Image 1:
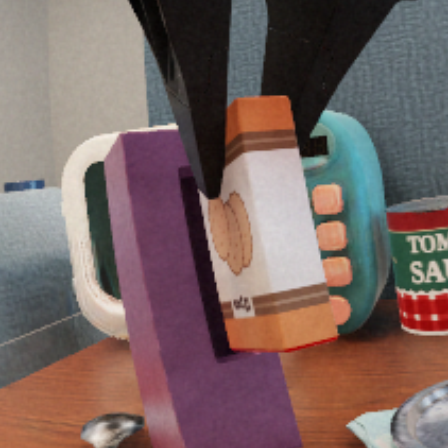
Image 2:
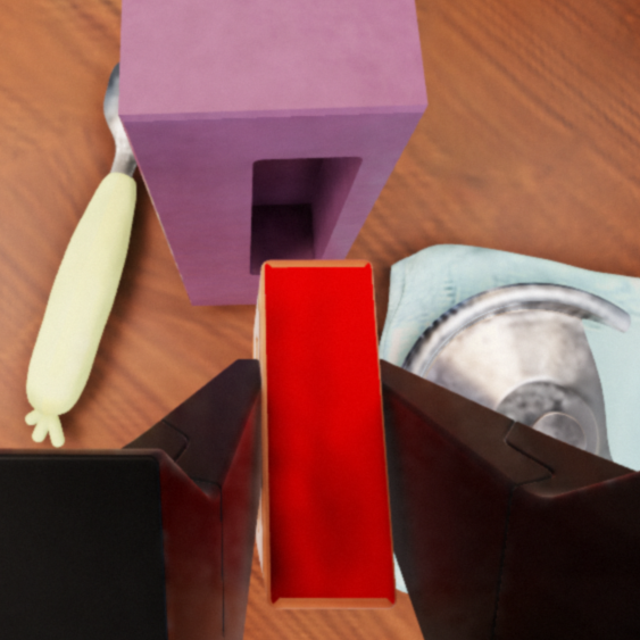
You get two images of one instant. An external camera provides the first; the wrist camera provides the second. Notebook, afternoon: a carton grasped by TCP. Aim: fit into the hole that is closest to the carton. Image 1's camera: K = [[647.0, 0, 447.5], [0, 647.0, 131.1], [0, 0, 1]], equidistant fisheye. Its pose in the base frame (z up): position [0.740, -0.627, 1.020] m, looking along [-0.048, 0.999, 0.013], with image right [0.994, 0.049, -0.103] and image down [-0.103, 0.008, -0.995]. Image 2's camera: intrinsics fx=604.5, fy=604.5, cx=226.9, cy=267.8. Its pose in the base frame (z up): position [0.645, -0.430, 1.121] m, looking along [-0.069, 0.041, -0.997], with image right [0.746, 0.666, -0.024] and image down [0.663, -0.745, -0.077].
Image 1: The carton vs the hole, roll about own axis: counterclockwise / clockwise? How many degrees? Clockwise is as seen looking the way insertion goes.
Clockwise, 1 degree
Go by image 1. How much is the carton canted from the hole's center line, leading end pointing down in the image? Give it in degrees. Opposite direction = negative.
1
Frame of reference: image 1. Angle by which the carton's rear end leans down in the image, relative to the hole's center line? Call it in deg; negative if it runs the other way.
-1
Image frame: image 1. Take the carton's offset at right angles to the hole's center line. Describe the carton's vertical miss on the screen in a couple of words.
Too far up
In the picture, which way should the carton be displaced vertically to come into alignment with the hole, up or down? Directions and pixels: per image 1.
Down
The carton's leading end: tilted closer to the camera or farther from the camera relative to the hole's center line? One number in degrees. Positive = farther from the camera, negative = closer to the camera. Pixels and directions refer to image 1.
1
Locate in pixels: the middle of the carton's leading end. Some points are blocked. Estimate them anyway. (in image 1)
(231, 243)
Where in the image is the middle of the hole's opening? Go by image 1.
(218, 261)
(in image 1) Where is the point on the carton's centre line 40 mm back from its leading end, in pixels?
(273, 224)
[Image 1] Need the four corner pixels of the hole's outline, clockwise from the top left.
(177, 167), (223, 162), (263, 353), (216, 364)
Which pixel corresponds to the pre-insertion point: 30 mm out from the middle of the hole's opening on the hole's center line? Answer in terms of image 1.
(246, 252)
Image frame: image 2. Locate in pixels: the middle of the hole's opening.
(292, 231)
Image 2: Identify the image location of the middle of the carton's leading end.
(296, 309)
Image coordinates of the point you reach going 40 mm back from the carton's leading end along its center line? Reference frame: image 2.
(303, 512)
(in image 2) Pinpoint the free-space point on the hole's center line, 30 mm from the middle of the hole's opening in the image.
(299, 363)
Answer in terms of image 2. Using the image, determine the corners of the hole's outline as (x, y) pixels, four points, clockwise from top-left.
(253, 159), (364, 156), (315, 273), (249, 275)
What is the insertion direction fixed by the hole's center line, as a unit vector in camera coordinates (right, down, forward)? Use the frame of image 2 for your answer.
[-0.02, -0.96, 0.28]
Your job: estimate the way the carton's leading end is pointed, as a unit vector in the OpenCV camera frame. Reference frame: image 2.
[0.00, -0.96, 0.29]
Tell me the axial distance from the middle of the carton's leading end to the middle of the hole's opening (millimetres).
19.1 mm
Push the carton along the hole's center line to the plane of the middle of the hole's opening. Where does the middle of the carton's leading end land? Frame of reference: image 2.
(291, 224)
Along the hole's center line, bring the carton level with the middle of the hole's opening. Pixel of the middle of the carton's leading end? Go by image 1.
(214, 249)
